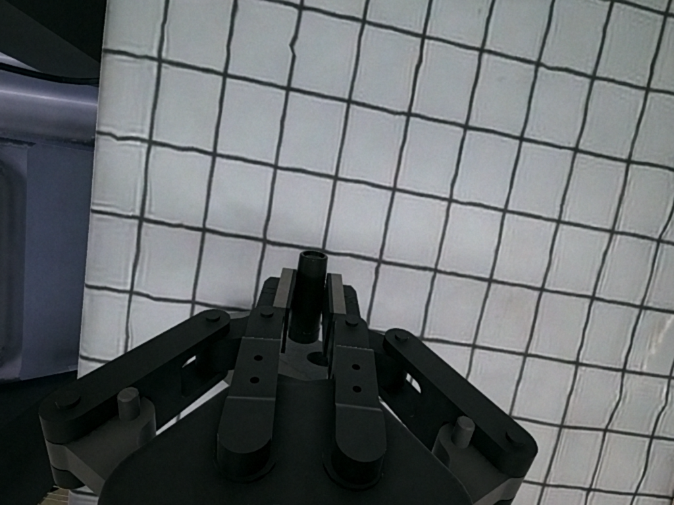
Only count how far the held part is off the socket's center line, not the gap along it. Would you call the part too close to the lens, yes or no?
No
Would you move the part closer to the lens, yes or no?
Yes
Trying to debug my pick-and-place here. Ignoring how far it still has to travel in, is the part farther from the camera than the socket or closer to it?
Farther
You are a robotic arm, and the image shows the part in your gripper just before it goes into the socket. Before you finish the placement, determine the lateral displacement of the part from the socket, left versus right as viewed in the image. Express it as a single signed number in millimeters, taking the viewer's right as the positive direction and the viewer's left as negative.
-12 mm
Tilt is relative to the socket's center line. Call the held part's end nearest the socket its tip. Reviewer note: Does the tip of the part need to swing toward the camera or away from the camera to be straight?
The tip needs to swing 10° toward the camera.
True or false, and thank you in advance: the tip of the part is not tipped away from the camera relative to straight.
False
